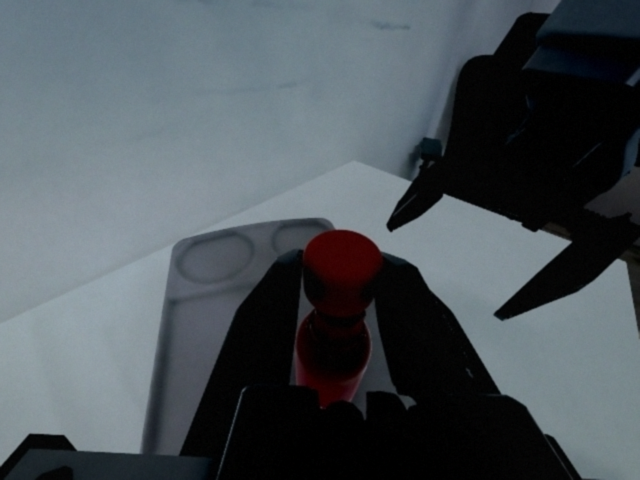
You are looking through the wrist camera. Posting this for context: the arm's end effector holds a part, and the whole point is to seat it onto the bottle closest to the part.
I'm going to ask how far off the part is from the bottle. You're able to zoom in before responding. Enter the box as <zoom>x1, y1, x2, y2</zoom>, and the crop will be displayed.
<zoom>270, 220, 410, 360</zoom>
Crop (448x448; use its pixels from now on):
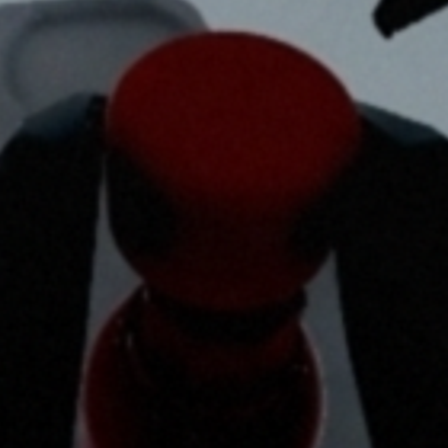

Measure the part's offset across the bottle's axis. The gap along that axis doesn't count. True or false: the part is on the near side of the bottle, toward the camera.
True

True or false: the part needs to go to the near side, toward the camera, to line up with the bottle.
False

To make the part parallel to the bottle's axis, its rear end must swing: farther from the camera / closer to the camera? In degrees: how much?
farther, 1°
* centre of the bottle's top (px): [226, 269]
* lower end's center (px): [220, 210]
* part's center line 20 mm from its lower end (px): [235, 104]
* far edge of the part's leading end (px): [236, 130]
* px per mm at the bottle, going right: 6.7
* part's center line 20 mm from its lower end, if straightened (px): [239, 102]
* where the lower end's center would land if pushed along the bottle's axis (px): [209, 278]
